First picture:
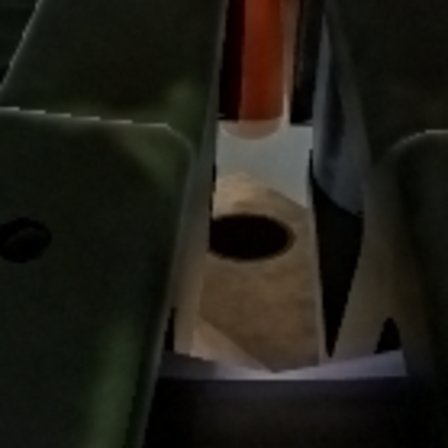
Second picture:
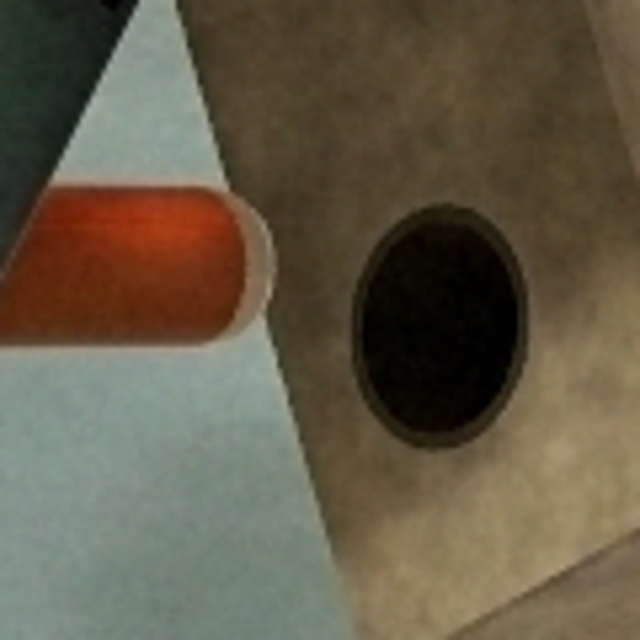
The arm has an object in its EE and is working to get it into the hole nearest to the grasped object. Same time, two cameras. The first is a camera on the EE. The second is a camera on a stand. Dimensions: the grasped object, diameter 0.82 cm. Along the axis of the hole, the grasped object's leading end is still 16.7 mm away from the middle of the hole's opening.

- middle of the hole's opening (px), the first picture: (245, 236)
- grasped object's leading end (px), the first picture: (249, 129)
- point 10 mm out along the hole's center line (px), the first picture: (248, 170)
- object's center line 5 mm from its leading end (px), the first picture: (251, 91)
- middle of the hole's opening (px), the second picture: (438, 327)
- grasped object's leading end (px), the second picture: (228, 266)
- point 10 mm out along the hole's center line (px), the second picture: (307, 316)
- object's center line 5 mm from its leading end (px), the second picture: (156, 266)
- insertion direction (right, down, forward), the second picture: [0.68, 0.02, 0.73]
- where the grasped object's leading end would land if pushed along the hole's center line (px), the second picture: (451, 286)
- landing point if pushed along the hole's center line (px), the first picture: (243, 245)
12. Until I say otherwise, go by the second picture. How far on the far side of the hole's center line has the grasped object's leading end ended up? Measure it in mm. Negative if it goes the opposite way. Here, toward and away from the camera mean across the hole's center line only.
-0.7
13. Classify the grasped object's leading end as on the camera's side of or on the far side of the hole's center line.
camera's side
